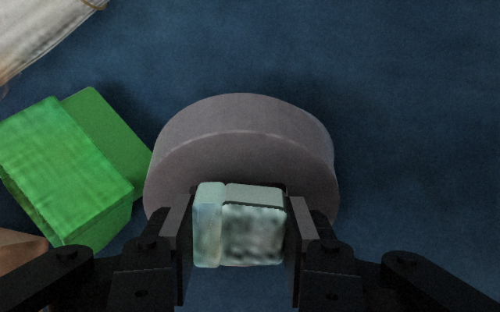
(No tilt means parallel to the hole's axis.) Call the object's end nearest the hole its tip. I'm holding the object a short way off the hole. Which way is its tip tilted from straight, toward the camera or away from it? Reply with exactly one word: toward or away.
away

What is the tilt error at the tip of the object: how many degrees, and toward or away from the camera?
21° away from the camera

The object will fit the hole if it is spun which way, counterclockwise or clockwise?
counterclockwise

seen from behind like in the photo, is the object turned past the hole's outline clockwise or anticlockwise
clockwise

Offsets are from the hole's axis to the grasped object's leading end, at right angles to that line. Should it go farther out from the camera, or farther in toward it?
Farther out from the camera, 6 mm.

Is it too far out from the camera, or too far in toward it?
Too far in toward the camera, 6 mm.
